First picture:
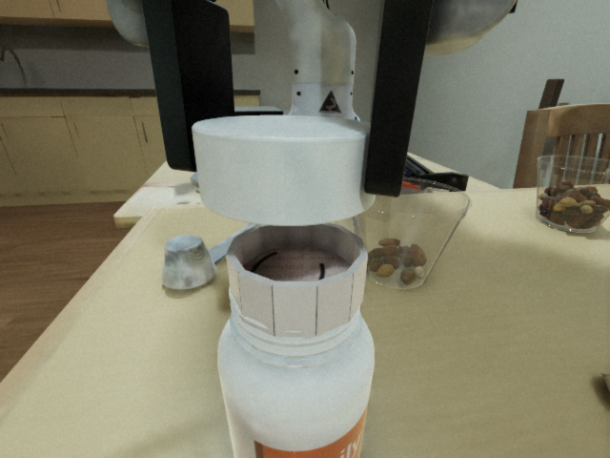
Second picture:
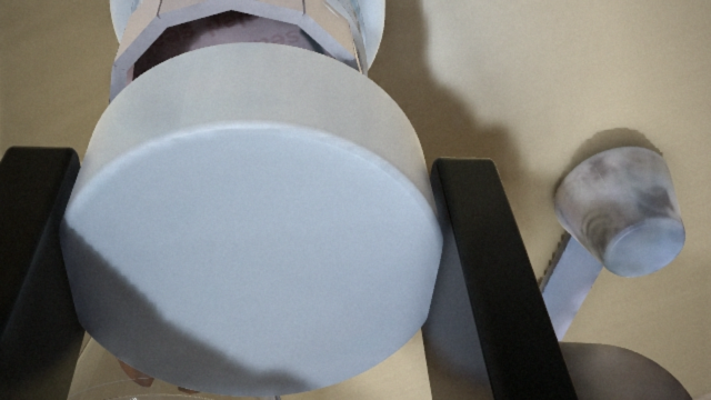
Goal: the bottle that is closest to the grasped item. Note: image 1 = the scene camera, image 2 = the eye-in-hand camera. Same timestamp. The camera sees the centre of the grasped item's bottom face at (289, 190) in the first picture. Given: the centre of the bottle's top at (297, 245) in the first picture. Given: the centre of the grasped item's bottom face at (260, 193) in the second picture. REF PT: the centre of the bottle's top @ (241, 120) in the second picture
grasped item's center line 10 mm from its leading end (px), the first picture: (289, 152)
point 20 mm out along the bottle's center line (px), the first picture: (297, 174)
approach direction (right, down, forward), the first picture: [-0.01, 0.90, 0.43]
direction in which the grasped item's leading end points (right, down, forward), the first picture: [-0.02, 0.90, 0.43]
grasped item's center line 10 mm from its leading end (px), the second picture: (258, 245)
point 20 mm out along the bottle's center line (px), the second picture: (236, 208)
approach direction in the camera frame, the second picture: [-0.10, -0.64, 0.77]
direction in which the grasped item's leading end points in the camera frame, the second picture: [-0.08, -0.63, 0.77]
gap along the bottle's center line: 14.9 mm
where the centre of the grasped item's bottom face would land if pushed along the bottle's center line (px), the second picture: (261, 130)
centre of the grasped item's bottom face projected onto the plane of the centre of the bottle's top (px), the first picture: (290, 241)
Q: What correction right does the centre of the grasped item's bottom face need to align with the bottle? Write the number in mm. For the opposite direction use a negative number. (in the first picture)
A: 2.1
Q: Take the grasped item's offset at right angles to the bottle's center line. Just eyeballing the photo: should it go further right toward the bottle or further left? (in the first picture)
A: It should go further right.
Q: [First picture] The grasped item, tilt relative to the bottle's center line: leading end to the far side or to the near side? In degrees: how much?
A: far side, 1 deg
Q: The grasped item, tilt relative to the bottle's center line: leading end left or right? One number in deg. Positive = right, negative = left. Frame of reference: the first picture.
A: -1
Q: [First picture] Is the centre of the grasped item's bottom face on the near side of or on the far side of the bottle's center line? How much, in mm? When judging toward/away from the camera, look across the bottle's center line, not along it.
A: far side, 2.7 mm
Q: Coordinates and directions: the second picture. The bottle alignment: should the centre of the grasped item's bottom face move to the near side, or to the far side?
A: near side
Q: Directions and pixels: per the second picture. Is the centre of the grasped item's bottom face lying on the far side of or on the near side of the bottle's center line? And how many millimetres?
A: far side, 1.6 mm
